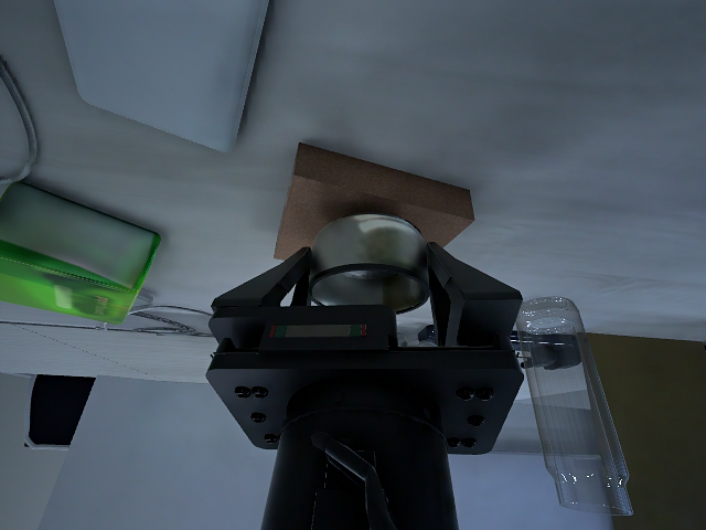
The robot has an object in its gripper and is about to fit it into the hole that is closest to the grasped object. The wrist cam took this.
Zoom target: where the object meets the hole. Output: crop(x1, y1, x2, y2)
crop(290, 100, 530, 340)
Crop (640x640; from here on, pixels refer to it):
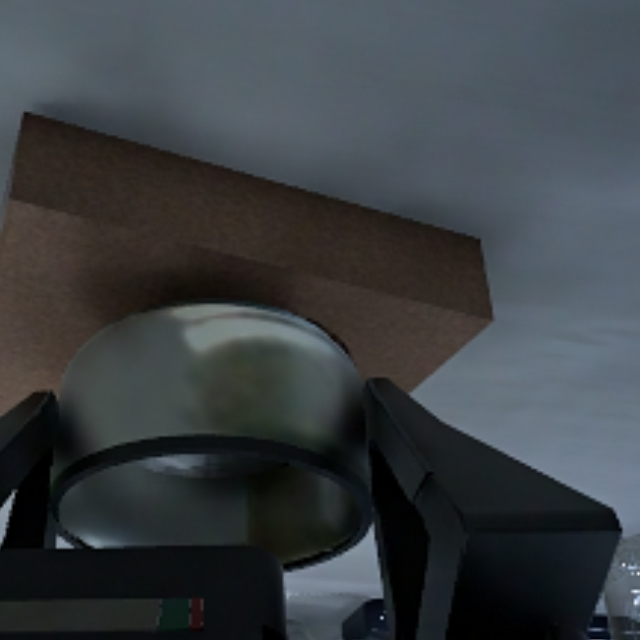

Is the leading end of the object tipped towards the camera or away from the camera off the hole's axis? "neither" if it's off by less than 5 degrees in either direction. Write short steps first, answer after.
If it were straight, the object would be seen about 58° from end-on
It's seen about 57° from end-on
Its rear end leans 58 - 57 = 1° towards the camera, so its leading end points away from the camera
Answer: neither

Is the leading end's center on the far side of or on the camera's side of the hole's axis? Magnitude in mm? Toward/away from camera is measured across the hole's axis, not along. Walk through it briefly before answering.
Leading end at (210, 377), hole at (223, 381)
Gap along the axis ≈ 15.1 mm
Pushed straight in, it lands at (211, 325)
Its miss has a component of 55.5 px towards the camera
Scale that way ≈ 2.11 px/mm
Offset = 55.5 / 2.11 = 26.3 mm
Answer: 26.3 mm to the camera's side

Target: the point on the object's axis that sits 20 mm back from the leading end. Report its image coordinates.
(209, 451)

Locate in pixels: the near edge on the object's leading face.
(210, 293)

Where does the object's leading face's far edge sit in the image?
(210, 441)

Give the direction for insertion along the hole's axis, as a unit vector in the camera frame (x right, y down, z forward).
[0.03, -0.88, 0.46]

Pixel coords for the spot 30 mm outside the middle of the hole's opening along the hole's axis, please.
(222, 480)

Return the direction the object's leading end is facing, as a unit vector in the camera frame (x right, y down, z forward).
[0.04, -0.88, 0.48]

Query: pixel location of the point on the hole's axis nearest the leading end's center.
(222, 429)

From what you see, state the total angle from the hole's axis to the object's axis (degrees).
1

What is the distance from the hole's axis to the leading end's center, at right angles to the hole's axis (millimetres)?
26.5
